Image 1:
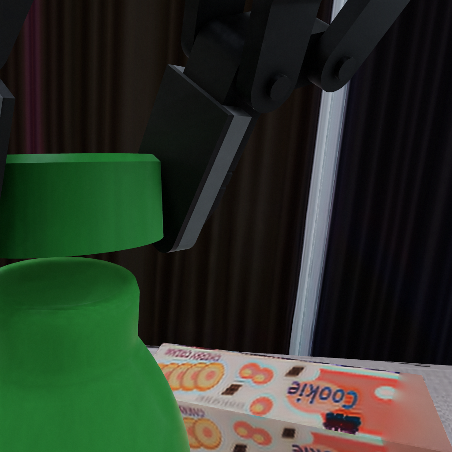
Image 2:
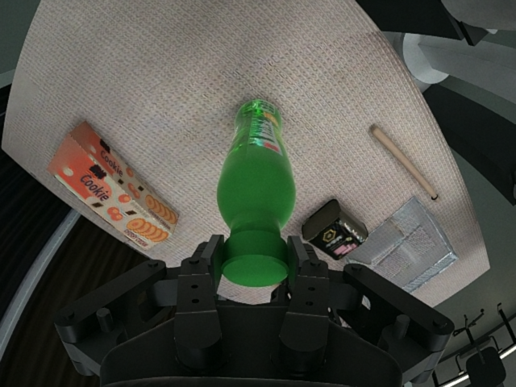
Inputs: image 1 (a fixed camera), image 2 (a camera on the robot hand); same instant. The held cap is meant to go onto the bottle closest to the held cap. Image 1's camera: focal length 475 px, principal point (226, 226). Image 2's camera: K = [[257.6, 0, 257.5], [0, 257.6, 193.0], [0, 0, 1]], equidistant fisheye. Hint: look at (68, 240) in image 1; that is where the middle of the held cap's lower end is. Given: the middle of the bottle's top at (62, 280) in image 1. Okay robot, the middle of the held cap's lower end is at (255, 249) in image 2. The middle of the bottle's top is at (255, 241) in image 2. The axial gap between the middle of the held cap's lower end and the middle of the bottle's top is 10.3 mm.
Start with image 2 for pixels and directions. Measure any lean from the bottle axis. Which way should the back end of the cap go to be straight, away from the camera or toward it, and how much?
Toward the camera, 9.8 degrees.
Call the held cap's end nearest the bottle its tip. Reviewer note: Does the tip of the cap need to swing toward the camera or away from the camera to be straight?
The tip needs to swing 9.8° away from the camera.
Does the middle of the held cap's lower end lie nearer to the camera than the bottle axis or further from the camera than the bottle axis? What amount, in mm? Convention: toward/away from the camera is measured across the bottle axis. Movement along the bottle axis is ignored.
Nearer, 3.2 mm
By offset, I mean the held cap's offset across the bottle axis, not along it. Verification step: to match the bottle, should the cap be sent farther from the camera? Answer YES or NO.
YES
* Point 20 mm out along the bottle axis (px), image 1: (63, 191)
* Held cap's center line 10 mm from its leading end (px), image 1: (64, 192)
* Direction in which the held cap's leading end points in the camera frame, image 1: [0.02, 0.99, 0.13]
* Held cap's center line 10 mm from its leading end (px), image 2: (255, 263)
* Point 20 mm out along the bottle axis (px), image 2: (254, 264)
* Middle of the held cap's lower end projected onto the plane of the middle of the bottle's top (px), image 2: (255, 237)
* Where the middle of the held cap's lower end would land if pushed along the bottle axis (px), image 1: (67, 285)
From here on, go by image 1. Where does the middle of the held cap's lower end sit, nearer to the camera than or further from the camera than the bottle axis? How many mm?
Nearer, 3.1 mm
